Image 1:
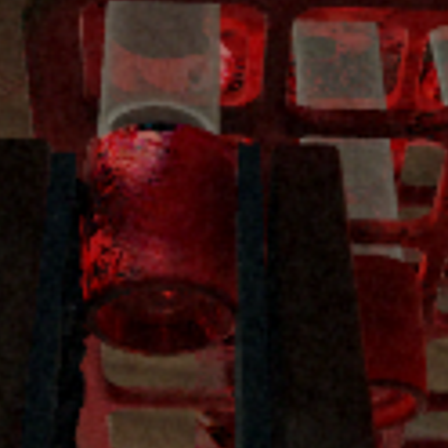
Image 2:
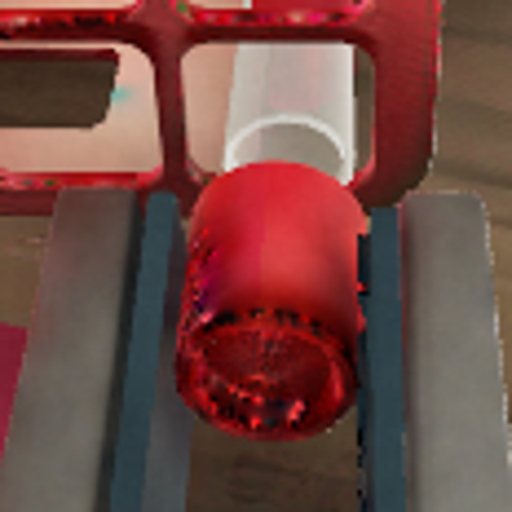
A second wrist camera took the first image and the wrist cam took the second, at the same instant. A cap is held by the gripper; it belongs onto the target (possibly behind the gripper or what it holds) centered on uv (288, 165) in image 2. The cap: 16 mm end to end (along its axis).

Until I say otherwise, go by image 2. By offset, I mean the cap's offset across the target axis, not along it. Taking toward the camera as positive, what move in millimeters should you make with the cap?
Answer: 2.2 mm
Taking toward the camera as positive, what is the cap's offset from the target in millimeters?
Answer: -2.2 mm
